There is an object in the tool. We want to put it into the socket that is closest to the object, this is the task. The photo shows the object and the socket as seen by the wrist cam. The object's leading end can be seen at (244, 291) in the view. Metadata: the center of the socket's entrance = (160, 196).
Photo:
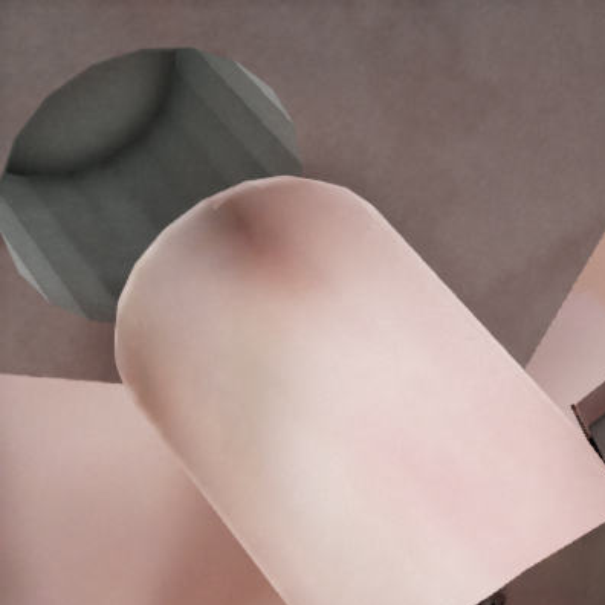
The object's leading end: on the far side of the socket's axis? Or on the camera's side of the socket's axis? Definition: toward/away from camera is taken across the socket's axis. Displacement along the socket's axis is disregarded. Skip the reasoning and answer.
far side
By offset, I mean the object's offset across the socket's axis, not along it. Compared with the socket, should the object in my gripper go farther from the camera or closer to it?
It should go closer to the camera.
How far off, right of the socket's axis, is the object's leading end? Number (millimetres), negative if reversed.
+0.7
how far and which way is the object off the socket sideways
0.7 mm right
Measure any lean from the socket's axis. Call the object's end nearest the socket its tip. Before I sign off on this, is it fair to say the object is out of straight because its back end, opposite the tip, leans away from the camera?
Yes
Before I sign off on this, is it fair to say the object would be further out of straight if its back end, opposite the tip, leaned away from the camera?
Yes
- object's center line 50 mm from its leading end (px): (474, 565)
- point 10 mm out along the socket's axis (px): (194, 238)
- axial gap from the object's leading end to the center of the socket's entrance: 15.9 mm
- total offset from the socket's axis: 6.3 mm
